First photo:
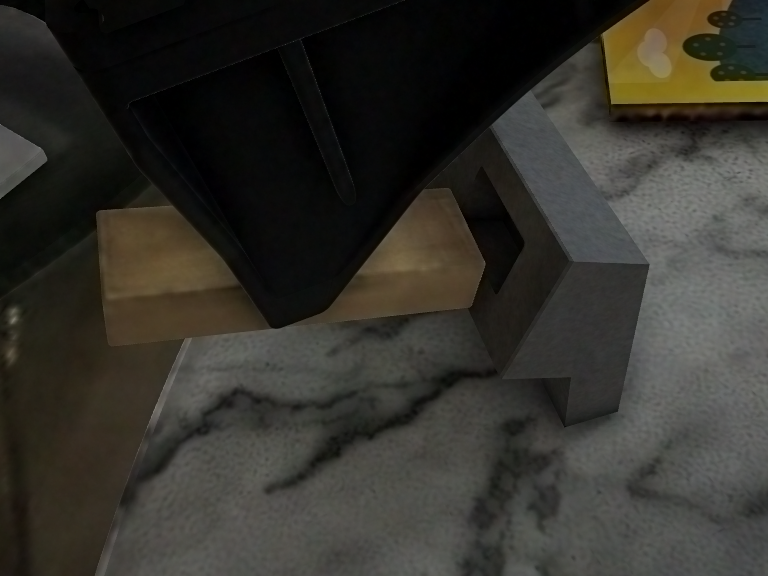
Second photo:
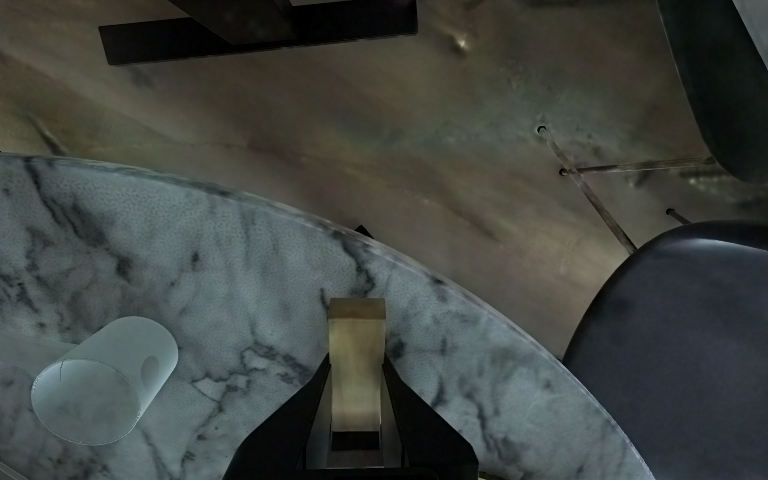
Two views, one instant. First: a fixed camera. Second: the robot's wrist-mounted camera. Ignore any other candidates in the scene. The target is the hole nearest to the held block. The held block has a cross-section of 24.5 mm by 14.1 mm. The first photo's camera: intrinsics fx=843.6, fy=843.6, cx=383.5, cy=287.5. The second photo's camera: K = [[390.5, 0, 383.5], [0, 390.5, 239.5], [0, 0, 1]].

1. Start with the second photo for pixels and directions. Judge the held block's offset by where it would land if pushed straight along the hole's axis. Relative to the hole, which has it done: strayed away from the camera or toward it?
away
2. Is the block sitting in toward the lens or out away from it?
out
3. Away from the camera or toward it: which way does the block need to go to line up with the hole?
toward
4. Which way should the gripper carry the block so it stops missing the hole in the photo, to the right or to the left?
It should carry it to the left.
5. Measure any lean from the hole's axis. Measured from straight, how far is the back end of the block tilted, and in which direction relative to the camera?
10°, away from the camera
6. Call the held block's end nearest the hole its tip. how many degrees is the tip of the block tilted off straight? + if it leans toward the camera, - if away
+10°
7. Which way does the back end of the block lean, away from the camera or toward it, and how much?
Away from the camera, 10 degrees.
